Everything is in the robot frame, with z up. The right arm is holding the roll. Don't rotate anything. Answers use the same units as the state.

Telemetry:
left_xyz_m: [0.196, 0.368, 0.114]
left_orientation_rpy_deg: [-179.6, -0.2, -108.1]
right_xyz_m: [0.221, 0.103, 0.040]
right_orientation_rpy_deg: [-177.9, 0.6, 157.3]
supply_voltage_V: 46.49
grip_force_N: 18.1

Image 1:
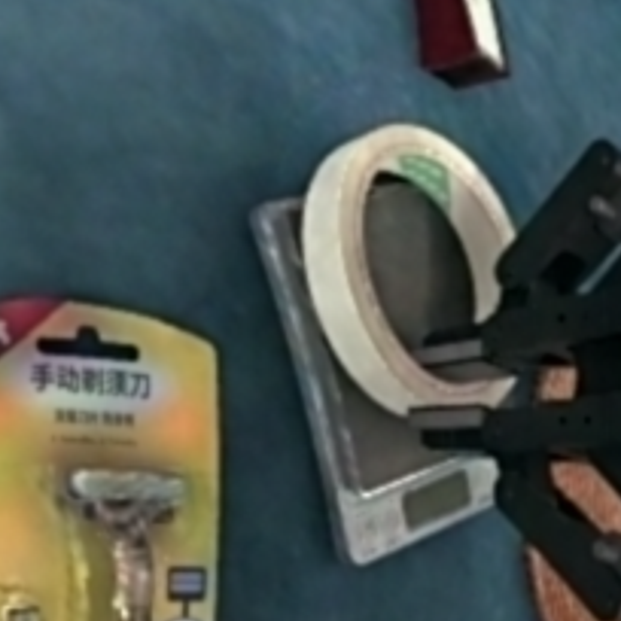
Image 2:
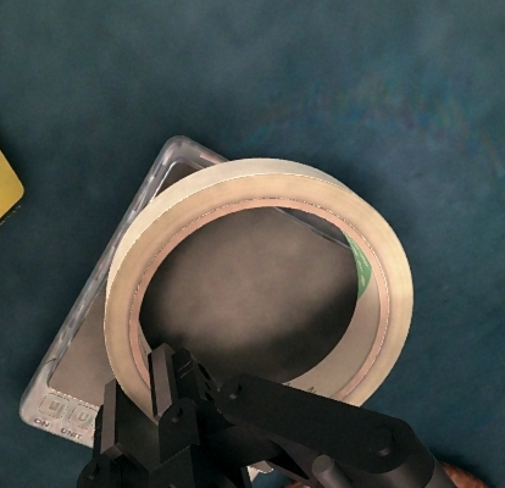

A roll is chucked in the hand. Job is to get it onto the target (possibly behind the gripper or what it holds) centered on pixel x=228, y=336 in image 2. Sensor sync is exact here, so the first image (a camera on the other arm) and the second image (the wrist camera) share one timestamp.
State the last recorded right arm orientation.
[-177.9, 0.6, 157.3]

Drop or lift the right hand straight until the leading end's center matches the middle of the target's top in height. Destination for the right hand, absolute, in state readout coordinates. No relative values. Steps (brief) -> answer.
Now at [0.221, 0.103, 0.040]
Move by [0.000, 0.000, -0.005]
x: 0.221 + 0.000 = 0.221
y: 0.103 + 0.000 = 0.103
z: 0.040 - 0.005 = 0.035
Answer: [0.221, 0.103, 0.035]

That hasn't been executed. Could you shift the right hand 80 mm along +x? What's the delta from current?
[0.080, 0.000, 0.000]
